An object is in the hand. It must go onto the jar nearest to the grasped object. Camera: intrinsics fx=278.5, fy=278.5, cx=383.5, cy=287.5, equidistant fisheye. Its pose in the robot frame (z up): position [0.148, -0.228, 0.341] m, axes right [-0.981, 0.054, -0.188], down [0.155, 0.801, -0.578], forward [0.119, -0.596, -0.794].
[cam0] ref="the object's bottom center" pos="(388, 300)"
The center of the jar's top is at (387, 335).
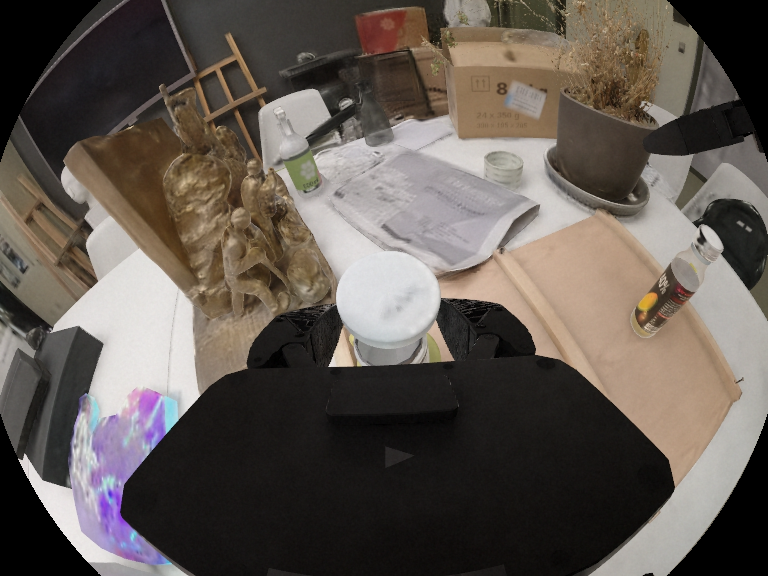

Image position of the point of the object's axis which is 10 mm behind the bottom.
(388, 292)
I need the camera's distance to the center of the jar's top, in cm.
20.9 cm
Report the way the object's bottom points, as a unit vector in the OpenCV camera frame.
[0.04, 0.51, 0.86]
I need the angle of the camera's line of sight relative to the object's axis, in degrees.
28
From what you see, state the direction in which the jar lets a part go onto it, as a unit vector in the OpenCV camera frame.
[0.19, 0.58, 0.79]
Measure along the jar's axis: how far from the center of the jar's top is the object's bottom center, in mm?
49.8 mm
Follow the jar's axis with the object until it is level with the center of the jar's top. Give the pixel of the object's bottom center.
(400, 337)
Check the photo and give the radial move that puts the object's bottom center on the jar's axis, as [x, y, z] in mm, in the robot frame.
[9.7, -3.0, 0.0]
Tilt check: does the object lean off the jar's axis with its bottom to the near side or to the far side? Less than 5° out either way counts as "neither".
Far side
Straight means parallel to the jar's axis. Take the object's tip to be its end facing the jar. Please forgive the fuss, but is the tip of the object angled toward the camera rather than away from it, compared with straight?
No
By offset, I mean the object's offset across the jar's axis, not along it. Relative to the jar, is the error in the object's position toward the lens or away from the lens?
Toward the lens
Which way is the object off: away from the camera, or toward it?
toward
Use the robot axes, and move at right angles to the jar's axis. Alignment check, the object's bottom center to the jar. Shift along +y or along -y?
-y
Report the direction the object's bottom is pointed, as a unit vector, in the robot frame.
[0.15, -0.10, -0.98]
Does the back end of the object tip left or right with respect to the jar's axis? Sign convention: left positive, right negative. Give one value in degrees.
-7
